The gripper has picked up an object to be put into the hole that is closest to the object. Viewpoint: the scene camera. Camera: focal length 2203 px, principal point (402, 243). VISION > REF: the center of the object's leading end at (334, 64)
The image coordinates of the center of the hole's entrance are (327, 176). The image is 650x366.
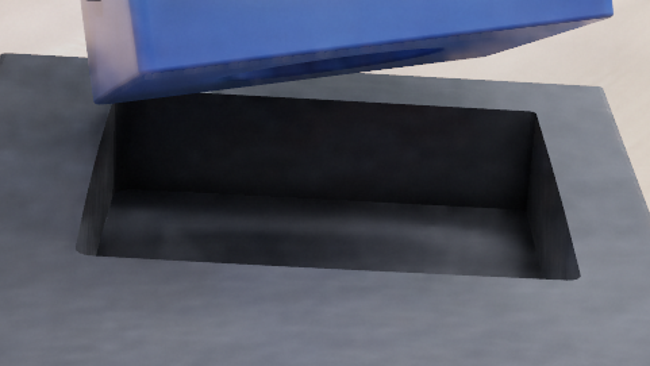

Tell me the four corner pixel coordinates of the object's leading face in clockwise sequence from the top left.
(89, 106), (138, 74), (621, 15), (488, 56)
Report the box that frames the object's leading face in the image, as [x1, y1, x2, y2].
[89, 15, 621, 106]
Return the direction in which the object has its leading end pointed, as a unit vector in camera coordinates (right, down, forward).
[0.14, 0.99, 0.03]
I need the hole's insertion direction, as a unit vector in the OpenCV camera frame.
[-0.07, 0.92, 0.39]
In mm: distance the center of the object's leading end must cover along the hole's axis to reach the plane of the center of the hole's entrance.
19.9 mm
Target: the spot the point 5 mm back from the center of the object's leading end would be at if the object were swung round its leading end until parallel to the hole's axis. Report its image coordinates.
(336, 36)
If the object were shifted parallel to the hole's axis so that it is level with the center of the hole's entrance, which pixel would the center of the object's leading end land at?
(327, 174)
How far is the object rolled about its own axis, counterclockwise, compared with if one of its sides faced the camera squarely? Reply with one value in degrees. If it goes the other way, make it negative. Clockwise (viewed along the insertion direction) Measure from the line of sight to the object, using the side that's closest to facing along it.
12
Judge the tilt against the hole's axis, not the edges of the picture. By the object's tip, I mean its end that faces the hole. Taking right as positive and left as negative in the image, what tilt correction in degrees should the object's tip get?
-11°
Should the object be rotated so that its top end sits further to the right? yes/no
yes
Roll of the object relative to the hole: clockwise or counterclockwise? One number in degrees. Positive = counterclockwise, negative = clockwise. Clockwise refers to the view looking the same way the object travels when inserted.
12
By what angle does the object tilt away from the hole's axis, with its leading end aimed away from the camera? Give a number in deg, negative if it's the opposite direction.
-21
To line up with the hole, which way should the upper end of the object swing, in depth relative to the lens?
Toward the lens
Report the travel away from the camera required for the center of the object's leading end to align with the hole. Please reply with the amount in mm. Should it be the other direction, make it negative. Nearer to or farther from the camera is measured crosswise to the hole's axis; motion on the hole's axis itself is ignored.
-0.7
